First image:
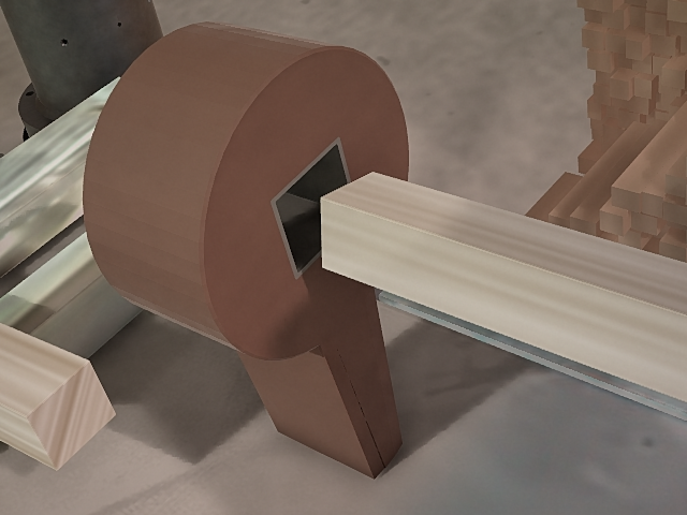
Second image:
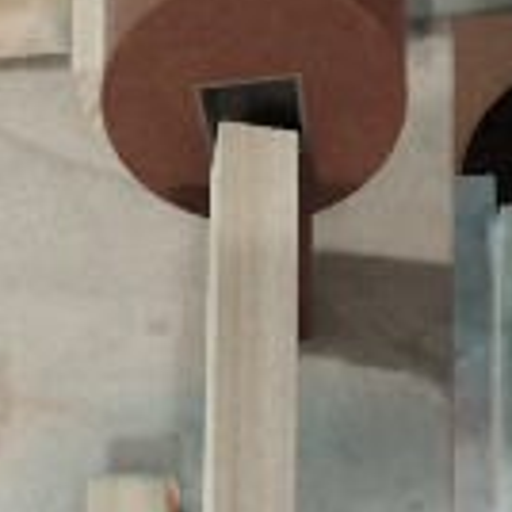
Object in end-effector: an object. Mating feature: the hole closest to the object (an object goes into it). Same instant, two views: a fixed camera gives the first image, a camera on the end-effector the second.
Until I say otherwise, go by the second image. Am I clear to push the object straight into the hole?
Not yet. Turn the object 17.8° counterclockwise, as seen from its tail end. Then push it straight in.
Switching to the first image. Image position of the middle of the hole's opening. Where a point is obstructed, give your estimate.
(317, 208)
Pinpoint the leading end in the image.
(347, 219)
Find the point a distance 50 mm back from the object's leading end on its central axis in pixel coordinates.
(553, 286)
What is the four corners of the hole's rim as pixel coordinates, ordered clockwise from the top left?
(275, 202), (337, 143), (355, 214), (298, 273)
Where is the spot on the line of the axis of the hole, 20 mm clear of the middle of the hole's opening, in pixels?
(390, 231)
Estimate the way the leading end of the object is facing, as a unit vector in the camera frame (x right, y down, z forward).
[-0.78, -0.28, 0.56]
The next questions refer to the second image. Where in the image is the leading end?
(253, 153)
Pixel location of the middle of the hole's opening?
(253, 120)
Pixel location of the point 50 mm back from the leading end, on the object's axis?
(250, 354)
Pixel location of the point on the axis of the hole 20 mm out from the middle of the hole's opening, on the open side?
(252, 198)
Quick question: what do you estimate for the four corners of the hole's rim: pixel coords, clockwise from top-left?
(199, 89), (296, 77), (303, 149), (214, 158)
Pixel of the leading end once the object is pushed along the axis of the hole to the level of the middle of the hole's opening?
(253, 121)
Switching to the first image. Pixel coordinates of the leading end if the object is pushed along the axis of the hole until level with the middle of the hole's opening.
(317, 209)
